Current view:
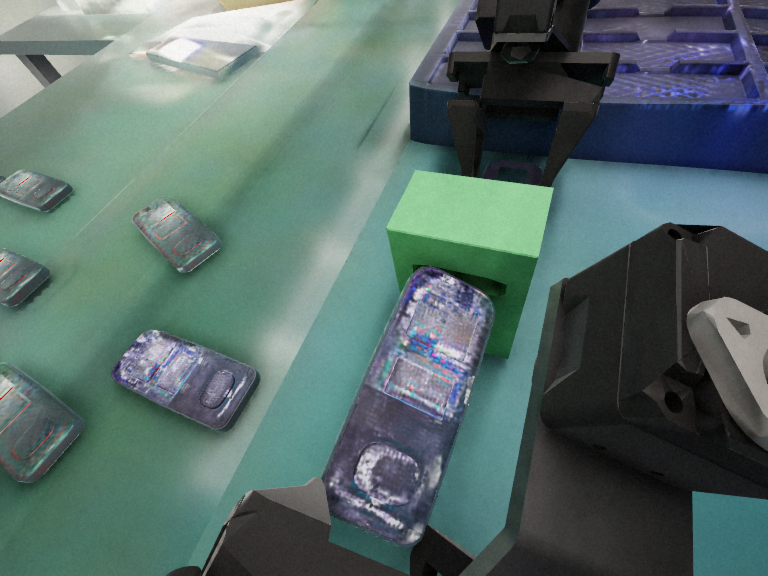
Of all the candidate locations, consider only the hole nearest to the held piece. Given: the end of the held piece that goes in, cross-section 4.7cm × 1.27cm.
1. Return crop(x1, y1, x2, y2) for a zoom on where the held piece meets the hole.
crop(230, 196, 610, 576)
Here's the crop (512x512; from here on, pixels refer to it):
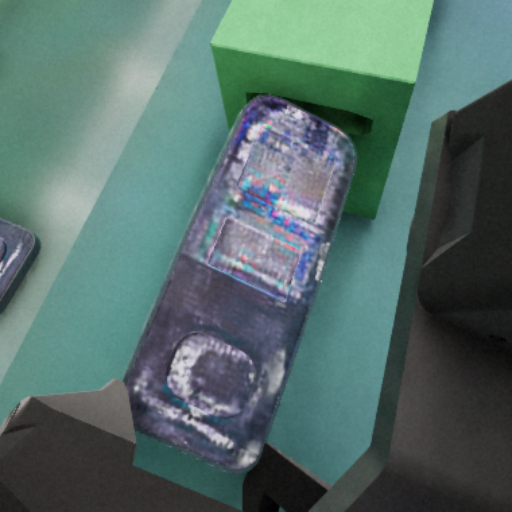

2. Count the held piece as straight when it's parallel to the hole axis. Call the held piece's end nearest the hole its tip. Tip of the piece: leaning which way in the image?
Right

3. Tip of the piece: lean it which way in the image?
Left

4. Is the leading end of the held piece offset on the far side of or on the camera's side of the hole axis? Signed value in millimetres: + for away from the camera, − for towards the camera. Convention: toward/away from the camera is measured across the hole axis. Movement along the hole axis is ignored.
-0.5

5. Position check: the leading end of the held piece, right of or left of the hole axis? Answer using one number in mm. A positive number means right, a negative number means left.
0.0

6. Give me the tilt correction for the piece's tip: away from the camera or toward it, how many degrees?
Away from the camera, 7°

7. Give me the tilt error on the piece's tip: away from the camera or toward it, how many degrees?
Toward the camera, 7°

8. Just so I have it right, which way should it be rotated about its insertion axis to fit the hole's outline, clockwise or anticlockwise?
Anticlockwise
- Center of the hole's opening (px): [306, 113]
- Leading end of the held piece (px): [305, 115]
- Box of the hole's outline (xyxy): [246, 92, 372, 134]
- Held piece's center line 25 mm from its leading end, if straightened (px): [286, 171]
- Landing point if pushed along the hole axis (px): [306, 112]
